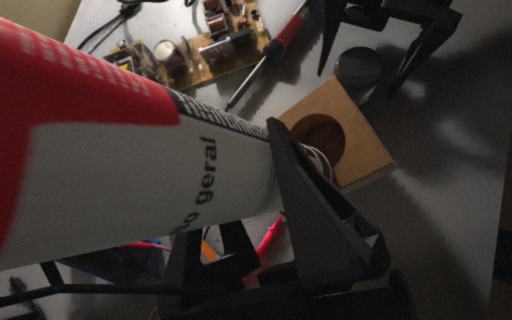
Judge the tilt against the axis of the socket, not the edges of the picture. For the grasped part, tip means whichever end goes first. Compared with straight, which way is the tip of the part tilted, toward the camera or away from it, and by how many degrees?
Away from the camera, 4°
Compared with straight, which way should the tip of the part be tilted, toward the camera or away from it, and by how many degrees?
Toward the camera, 4°
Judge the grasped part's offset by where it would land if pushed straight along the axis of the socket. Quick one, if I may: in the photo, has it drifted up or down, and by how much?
Down, 30 mm
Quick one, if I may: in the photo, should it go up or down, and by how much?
Up, 30 mm
